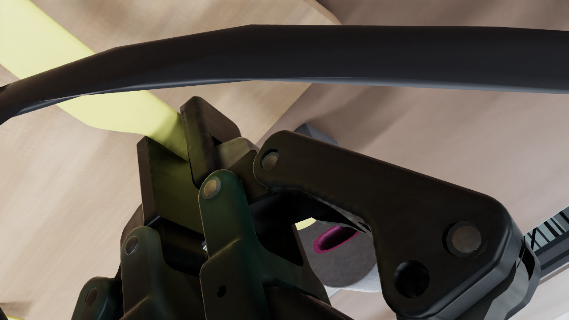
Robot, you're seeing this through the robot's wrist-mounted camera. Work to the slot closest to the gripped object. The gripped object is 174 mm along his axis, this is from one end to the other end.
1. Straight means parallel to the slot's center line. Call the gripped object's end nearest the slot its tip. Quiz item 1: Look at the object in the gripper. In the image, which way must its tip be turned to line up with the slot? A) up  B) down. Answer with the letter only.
A
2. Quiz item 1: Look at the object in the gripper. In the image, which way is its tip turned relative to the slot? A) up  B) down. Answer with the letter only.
B
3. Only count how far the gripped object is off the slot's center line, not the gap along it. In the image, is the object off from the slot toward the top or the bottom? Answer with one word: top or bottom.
top
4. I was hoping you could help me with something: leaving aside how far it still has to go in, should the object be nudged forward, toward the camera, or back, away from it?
forward
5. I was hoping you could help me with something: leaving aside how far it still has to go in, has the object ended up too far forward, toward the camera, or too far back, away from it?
back
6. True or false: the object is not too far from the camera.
False
